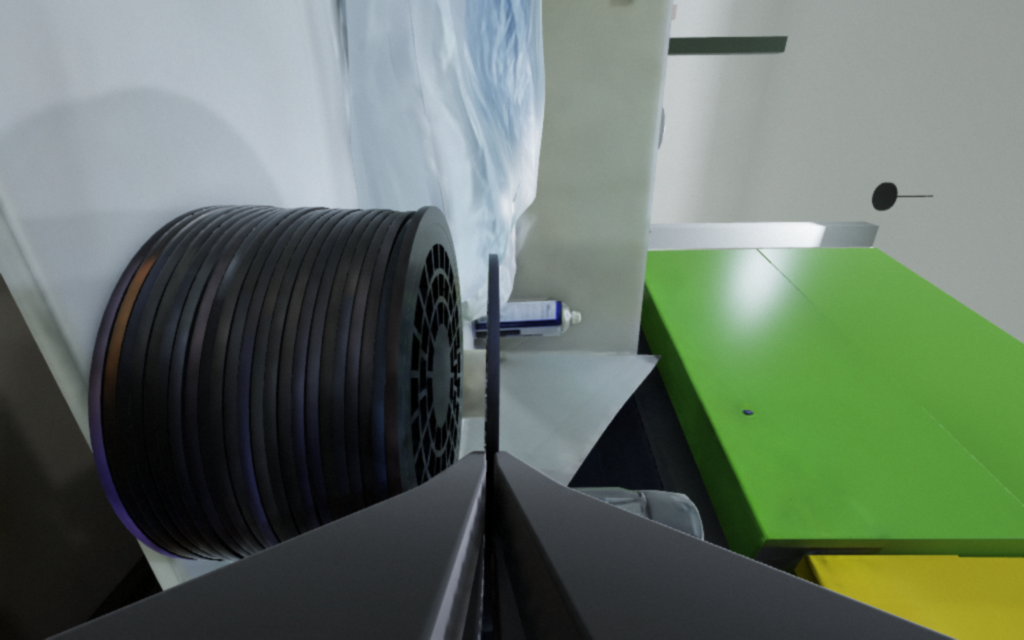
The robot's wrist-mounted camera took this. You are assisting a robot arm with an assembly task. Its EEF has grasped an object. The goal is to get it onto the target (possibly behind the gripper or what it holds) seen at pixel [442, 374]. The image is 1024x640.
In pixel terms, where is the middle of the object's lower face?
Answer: [485, 424]
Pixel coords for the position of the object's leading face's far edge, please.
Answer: [484, 417]
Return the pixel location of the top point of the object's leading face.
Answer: [488, 261]
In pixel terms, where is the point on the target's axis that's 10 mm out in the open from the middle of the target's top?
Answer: [475, 374]
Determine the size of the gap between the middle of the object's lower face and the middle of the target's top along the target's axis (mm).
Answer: 13.2 mm
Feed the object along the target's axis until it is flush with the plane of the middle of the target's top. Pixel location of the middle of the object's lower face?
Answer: [440, 424]
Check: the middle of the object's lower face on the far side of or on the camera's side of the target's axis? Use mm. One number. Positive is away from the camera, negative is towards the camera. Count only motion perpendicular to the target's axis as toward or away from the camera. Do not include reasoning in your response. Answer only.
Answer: -1.7
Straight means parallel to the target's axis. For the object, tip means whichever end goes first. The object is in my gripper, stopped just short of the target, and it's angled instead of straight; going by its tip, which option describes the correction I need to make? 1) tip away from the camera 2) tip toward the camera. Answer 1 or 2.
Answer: 1
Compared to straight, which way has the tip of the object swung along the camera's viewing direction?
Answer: Toward the camera
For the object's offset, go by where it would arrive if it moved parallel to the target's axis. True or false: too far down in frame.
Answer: True
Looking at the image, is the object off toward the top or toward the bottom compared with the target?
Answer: It's off toward the bottom of the image.
